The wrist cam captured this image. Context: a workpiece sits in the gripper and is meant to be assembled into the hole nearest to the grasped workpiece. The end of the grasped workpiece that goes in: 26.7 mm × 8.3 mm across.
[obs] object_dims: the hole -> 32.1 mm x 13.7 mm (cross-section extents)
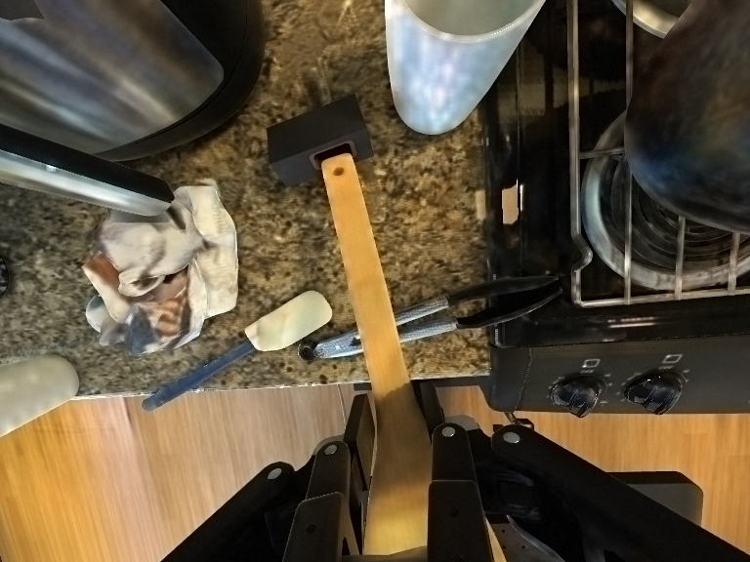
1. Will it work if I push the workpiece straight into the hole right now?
Not yet. Twist the workpiece 2 degrees counterclockwise, as seen from its back end. Then push it straight in.
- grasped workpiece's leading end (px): [336, 159]
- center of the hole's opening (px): [333, 155]
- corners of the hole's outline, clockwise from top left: [312, 155], [348, 142], [353, 156], [319, 168]
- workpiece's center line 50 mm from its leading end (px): [347, 204]
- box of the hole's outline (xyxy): [312, 142, 353, 168]
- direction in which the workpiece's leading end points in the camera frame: [-0.23, -0.88, 0.41]
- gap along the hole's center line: 4.2 mm
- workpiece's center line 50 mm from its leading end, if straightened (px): [347, 203]
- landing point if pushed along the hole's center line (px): [335, 155]
